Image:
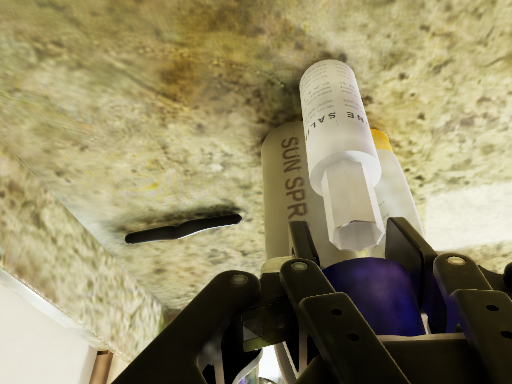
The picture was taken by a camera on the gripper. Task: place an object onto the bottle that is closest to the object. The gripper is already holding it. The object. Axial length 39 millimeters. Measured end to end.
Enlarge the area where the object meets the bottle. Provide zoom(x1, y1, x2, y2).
zoom(240, 160, 440, 360)
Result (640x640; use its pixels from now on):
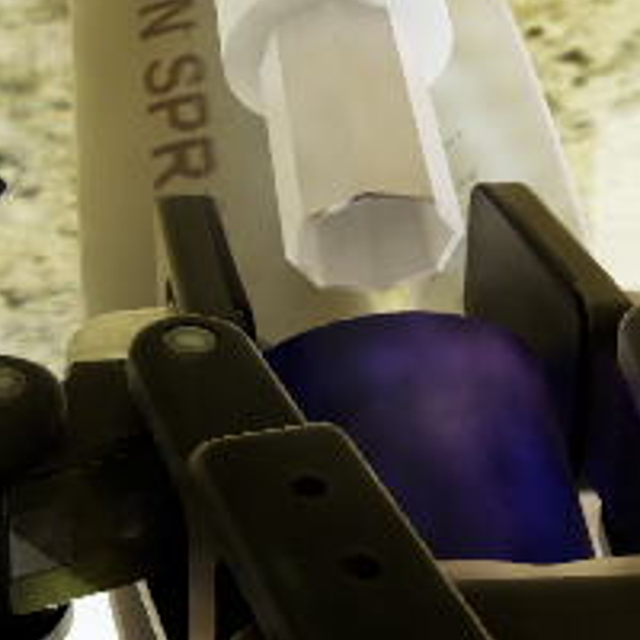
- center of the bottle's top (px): [374, 244]
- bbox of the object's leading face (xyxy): [226, 308, 541, 468]
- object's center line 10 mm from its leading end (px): [398, 476]
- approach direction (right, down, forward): [0.01, -0.74, 0.67]
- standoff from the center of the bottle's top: 29.5 mm
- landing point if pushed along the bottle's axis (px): [344, 191]
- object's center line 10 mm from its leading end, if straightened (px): [397, 477]
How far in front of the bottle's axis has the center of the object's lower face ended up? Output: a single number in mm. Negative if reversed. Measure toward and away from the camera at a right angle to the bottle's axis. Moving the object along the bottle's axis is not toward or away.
12.7
